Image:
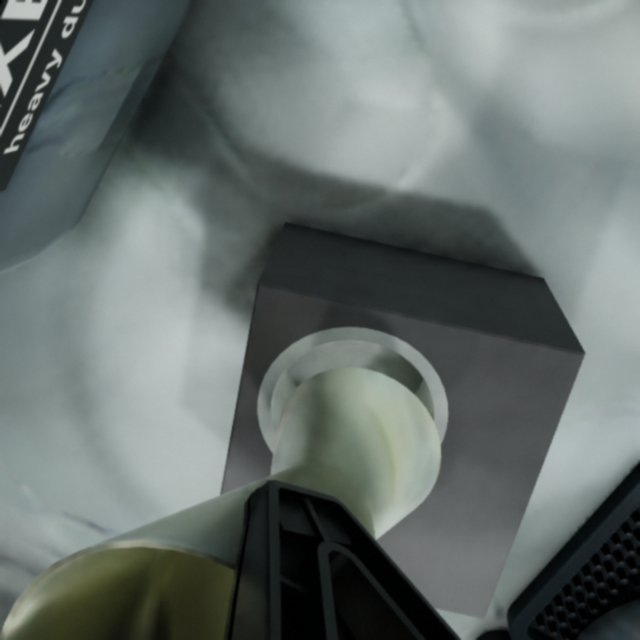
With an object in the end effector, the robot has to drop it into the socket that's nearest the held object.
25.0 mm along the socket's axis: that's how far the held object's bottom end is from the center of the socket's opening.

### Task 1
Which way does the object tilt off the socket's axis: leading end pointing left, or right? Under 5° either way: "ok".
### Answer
right
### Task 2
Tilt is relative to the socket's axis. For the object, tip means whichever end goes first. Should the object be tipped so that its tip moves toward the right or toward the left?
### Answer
Its tip should move toward the left.
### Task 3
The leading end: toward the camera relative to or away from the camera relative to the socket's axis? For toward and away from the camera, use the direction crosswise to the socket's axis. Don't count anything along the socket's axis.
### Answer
toward
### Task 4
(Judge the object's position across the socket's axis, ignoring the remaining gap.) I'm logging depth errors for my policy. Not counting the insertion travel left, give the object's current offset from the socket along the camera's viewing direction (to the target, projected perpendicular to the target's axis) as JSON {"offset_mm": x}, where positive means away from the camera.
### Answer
{"offset_mm": -4.7}
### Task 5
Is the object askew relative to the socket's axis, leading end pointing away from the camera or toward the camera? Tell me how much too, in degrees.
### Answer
away, 7°
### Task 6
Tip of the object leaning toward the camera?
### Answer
No
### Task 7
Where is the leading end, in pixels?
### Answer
(356, 447)
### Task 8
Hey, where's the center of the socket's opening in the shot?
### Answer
(351, 414)
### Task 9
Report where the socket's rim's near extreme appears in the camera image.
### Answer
(357, 340)
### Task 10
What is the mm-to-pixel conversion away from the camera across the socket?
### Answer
3.0
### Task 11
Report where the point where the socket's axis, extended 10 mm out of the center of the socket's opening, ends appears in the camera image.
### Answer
(350, 432)
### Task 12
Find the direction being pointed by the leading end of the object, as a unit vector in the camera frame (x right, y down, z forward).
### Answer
[0.28, -0.26, 0.93]
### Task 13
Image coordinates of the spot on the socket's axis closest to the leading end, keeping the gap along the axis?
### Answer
(347, 462)
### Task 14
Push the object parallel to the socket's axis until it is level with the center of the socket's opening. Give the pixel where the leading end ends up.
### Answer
(359, 400)
